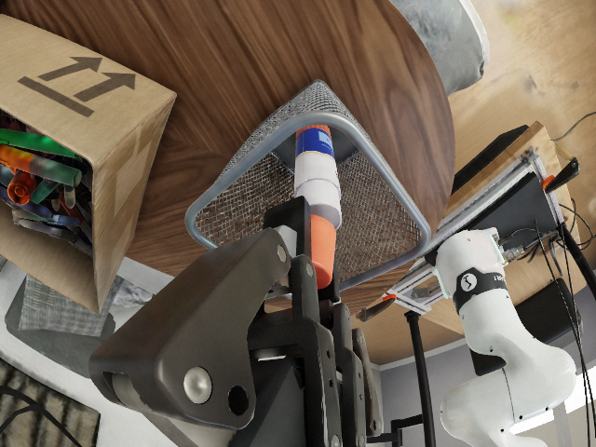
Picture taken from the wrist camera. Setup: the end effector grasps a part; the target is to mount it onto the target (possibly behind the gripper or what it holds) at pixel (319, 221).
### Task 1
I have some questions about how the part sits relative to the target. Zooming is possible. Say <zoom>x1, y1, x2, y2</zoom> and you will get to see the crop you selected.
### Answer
<zoom>250, 160, 370, 280</zoom>
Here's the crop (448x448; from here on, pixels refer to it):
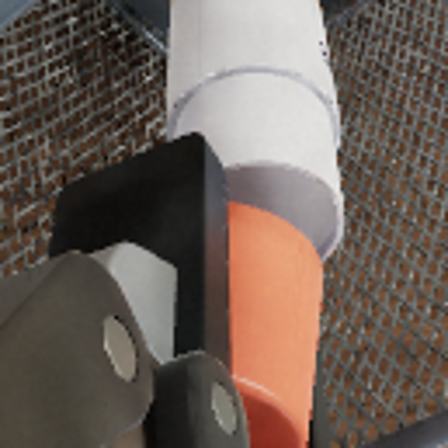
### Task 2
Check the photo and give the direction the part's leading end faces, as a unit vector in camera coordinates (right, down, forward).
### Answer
[0.15, -0.75, 0.65]
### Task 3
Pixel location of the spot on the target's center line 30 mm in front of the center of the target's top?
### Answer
[268, 408]
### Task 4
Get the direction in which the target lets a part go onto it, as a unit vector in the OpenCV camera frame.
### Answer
[0.02, -0.70, 0.72]
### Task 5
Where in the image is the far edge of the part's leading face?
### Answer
[226, 328]
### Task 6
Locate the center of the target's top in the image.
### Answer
[259, 226]
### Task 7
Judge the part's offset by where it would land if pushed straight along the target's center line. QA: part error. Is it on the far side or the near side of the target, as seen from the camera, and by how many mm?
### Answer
Far side, 2.6 mm
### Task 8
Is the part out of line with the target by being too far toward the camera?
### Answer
No
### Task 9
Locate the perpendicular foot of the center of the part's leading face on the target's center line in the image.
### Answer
[260, 253]
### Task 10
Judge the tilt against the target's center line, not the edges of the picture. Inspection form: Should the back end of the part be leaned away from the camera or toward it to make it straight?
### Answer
The back end should be leaned 4.2° toward the camera.
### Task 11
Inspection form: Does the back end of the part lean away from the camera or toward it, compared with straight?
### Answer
The back end leans 4.2° away from the camera.
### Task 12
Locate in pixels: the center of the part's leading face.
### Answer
[222, 268]
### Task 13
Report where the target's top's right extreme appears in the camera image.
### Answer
[345, 223]
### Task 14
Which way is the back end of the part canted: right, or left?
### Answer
It's canted left.
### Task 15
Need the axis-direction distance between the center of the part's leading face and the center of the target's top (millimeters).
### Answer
5.0 mm
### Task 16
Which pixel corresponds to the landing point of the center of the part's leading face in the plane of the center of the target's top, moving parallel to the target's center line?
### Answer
[221, 242]
